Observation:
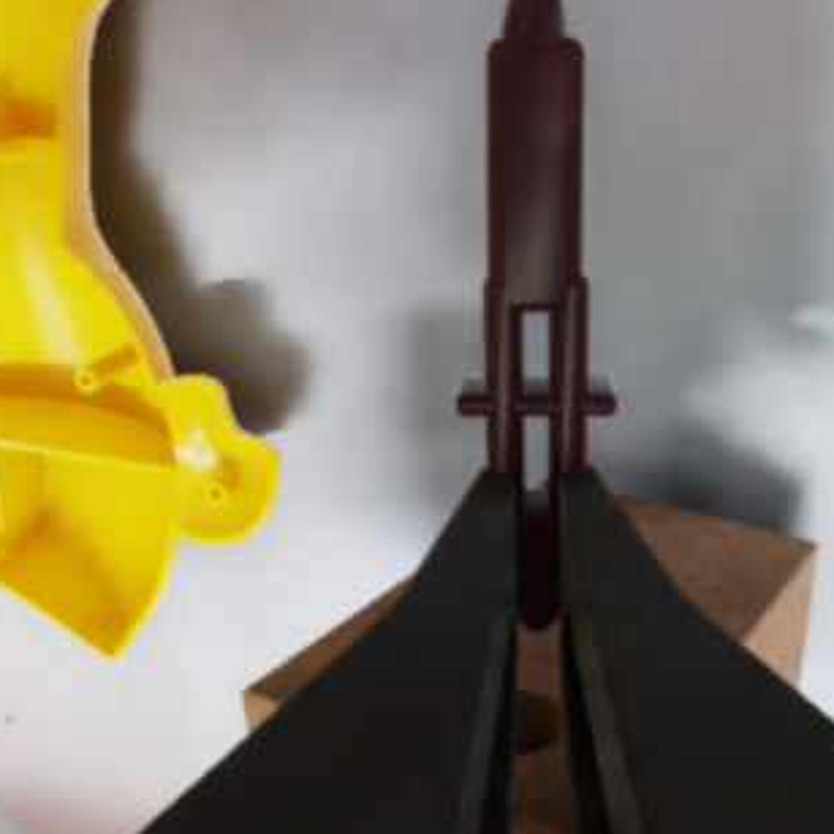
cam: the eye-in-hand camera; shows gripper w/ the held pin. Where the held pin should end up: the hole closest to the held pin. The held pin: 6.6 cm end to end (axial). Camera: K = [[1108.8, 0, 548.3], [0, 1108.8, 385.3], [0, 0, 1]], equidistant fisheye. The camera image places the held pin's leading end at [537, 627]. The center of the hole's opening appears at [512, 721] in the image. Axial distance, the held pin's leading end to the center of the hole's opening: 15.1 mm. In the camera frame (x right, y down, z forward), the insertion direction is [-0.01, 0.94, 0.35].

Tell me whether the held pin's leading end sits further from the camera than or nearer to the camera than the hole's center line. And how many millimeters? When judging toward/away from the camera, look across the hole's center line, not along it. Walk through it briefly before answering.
Leading end at [537, 627], hole at [512, 721]
Gap along the axis ≈ 15.1 mm
Pushed straight in, it lands at [537, 735]
Its miss has a component of 14.4 px nearer to the camera
Scale that way ≈ 5.2 px/mm
Offset = 14.4 / 5.2 = 2.8 mm
=> 2.8 mm nearer
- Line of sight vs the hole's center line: 52°
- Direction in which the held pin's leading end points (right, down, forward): [0.00, 0.94, 0.35]
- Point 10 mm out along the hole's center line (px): [511, 651]
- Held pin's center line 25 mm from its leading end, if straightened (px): [538, 414]
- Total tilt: 1°
